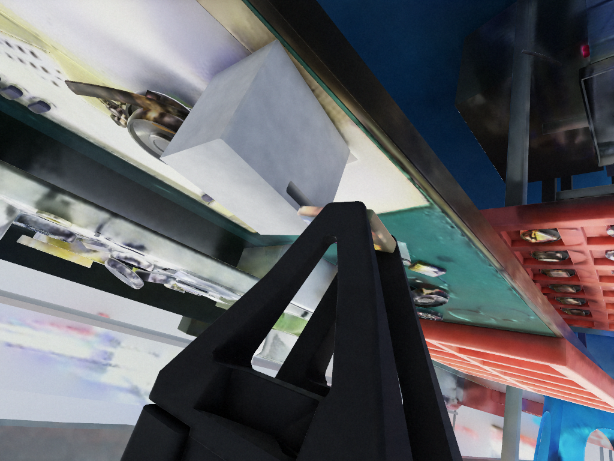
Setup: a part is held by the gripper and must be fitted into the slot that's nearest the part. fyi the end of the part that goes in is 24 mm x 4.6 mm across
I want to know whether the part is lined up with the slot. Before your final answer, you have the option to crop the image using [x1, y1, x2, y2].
[260, 160, 410, 310]
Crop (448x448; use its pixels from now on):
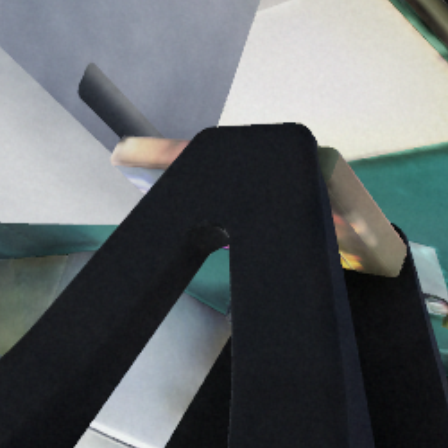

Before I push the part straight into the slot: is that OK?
No. Swing the part's tail end 5° toward the top of the picture and 3° away from the viewer, pivoting on its leading end. Shift the part 9.8 mm toward the top of the picture and 2.4 mm away from the viewer. Then push it straight in.

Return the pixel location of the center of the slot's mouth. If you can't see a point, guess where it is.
(132, 127)

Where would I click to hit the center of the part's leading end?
(158, 193)

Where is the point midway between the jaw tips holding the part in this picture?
(308, 179)

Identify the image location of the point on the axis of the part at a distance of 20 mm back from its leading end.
(276, 206)

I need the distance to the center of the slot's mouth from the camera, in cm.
13.2 cm

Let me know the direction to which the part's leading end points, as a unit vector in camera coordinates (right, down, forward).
[-0.74, -0.10, 0.67]

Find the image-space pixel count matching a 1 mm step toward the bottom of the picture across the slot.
6.7

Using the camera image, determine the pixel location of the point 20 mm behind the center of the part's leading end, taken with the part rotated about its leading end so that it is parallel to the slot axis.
(281, 191)

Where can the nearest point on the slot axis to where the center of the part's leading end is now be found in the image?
(165, 124)

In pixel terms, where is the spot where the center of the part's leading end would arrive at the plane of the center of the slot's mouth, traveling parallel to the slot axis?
(125, 193)

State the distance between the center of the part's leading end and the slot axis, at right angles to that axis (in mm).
10.0
